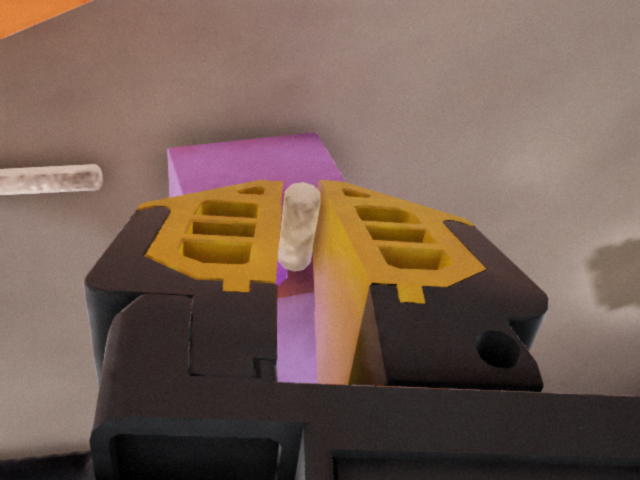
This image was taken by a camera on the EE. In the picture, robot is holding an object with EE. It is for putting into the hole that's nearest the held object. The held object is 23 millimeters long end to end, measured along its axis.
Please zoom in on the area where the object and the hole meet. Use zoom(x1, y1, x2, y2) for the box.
zoom(190, 150, 370, 330)
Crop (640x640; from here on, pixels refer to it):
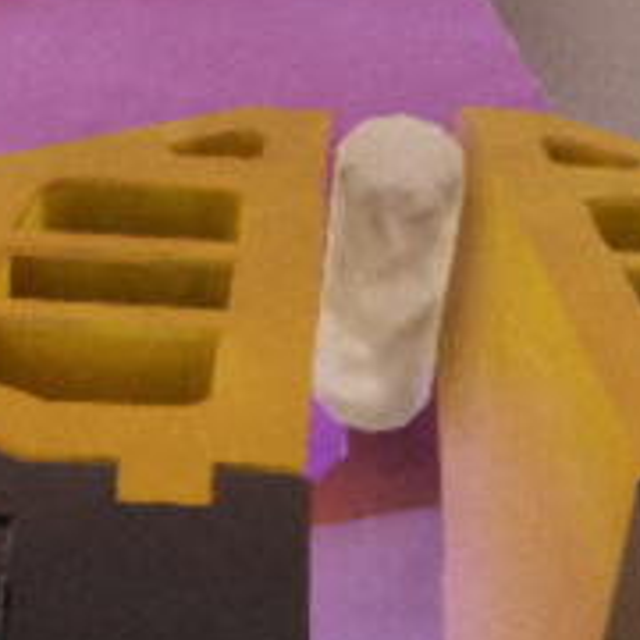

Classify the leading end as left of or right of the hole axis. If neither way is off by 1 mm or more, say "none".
Right

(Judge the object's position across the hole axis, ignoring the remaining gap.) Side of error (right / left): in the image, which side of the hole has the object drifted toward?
Right

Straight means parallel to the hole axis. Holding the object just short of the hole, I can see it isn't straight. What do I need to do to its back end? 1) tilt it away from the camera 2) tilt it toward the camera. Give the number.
1

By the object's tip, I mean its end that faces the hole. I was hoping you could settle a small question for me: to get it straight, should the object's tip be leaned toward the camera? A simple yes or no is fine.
Yes

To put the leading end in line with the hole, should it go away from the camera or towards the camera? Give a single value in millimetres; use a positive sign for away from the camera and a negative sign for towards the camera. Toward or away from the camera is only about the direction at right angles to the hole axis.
1

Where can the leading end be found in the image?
(369, 394)

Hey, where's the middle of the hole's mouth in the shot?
(257, 427)

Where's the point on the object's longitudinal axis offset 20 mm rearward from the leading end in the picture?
(398, 185)

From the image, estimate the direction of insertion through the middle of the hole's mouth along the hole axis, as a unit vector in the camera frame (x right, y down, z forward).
[-0.10, 0.75, 0.66]

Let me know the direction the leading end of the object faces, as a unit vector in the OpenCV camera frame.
[-0.11, 0.65, 0.75]

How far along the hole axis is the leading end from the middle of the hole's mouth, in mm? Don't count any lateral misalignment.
4 mm

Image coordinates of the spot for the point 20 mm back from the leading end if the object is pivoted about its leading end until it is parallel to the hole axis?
(394, 154)

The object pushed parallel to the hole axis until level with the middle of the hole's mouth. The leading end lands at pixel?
(364, 442)
